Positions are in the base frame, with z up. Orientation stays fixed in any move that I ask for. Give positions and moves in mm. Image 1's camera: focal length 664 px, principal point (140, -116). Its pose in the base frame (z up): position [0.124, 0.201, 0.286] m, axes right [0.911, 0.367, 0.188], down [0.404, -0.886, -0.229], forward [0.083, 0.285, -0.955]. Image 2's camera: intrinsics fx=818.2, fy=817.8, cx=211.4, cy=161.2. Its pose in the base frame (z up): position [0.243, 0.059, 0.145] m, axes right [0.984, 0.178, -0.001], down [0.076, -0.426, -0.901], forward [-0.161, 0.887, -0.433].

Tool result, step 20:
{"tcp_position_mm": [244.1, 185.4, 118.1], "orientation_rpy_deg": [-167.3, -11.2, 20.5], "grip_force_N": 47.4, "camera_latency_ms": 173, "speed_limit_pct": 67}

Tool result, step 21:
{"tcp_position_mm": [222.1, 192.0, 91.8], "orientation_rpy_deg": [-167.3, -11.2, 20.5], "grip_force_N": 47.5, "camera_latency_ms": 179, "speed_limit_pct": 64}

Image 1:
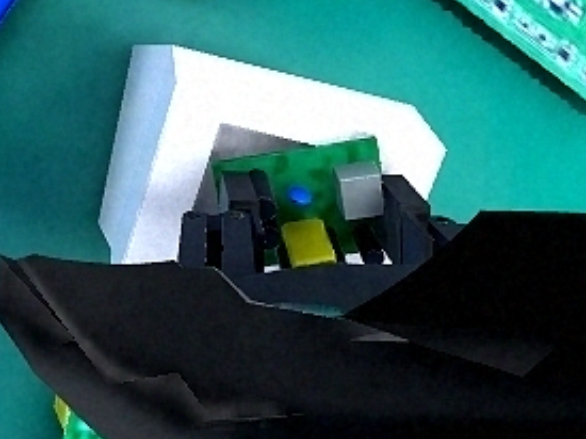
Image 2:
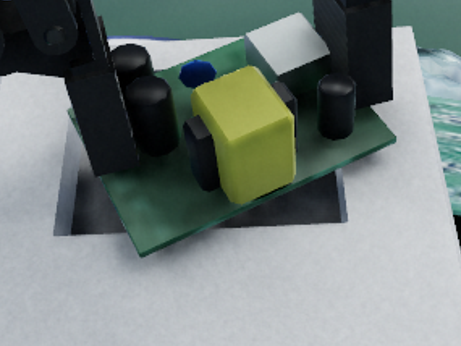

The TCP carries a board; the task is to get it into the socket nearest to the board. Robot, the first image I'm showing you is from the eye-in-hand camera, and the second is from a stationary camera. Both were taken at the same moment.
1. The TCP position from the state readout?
[222.1, 192.0, 91.8]
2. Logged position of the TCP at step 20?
[244.1, 185.4, 118.1]
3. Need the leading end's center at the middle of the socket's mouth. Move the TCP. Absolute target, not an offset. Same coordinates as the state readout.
[217.4, 191.6, 88.8]
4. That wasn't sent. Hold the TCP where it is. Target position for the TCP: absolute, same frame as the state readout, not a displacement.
[222.1, 192.0, 91.8]
